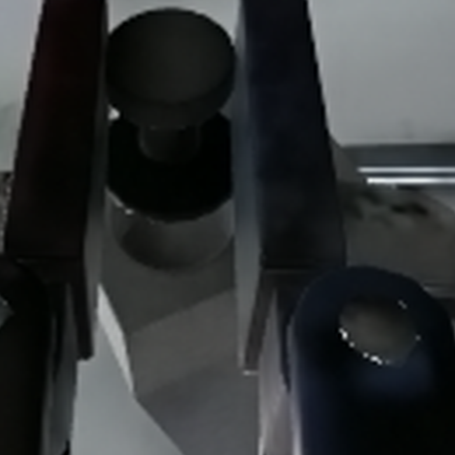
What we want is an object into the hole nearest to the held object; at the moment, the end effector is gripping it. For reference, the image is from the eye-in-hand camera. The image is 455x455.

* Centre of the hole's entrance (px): x=172, y=215
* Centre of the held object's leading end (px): x=170, y=164
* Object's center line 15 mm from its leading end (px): x=168, y=91
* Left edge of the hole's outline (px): x=110, y=218
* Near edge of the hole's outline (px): x=175, y=271
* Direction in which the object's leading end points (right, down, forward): [0.09, 0.66, 0.74]
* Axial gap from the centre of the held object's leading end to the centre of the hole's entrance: 28.9 mm
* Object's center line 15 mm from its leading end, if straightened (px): x=166, y=91
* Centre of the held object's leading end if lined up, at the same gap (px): x=165, y=106
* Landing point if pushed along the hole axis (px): x=177, y=269
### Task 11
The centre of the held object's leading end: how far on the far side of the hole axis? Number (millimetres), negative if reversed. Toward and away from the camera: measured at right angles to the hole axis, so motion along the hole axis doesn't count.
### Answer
-10.5
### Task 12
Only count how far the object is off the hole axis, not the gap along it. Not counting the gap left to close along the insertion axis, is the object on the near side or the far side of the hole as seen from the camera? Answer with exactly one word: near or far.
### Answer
near
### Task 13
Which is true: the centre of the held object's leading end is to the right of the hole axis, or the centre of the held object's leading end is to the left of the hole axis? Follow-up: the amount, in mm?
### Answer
0.2 mm right
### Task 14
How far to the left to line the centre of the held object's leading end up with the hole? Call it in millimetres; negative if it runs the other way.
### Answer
+0.2
